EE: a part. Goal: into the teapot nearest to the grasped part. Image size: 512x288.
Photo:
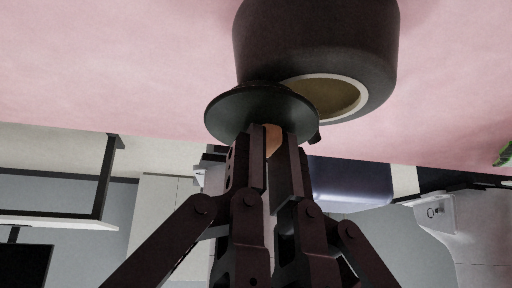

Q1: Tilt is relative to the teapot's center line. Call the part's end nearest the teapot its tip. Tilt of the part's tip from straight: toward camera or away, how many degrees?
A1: Away, 9°

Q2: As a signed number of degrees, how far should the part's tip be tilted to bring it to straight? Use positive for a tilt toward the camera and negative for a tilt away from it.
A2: +9°

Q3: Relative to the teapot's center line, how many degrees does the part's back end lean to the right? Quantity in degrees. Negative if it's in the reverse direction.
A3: +1

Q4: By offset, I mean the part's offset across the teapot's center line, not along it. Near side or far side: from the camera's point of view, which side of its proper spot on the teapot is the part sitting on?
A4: Near side

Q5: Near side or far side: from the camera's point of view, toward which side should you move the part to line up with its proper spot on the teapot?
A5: Far side
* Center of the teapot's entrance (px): (314, 102)
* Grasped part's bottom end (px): (261, 105)
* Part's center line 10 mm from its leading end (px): (261, 121)
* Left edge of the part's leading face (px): (223, 106)
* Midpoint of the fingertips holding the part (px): (266, 149)
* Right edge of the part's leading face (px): (300, 104)
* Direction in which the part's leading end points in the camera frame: [0.04, -0.88, 0.48]
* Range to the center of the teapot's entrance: 17.4 cm
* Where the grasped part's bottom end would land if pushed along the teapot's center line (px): (262, 96)
